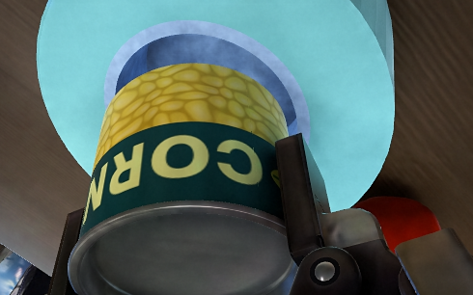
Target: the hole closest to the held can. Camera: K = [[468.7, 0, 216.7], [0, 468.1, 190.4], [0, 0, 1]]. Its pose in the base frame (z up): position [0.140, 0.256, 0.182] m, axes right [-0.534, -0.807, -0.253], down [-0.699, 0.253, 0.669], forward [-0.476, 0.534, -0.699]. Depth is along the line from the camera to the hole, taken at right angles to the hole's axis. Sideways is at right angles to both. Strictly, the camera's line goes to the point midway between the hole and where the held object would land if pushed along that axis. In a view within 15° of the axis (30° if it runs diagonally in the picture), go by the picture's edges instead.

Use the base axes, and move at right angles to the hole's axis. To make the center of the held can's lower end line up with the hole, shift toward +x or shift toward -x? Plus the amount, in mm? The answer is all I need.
+x, 0.4 mm
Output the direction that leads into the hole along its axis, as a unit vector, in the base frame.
[0.00, 0.00, -1.00]
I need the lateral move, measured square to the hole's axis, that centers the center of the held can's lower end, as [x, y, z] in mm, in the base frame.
[0.4, -0.4, 0.0]
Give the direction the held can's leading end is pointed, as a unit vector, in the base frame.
[0.23, 0.18, -0.96]
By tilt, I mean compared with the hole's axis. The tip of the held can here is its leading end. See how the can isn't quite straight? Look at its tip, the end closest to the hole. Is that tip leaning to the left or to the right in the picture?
Left
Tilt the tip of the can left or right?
Right
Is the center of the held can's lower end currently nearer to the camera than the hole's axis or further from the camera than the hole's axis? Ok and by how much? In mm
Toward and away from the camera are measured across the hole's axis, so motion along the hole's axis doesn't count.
Further, 0.5 mm
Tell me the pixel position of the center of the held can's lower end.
(195, 140)
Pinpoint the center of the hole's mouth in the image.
(203, 123)
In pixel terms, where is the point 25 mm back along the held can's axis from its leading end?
(195, 195)
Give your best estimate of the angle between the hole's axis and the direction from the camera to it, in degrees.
39°
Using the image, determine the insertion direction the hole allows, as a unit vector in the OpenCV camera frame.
[0.25, -0.67, 0.70]
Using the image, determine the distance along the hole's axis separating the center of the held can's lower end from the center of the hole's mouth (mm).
9.7 mm
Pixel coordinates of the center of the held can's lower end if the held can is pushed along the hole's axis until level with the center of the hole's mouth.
(202, 124)
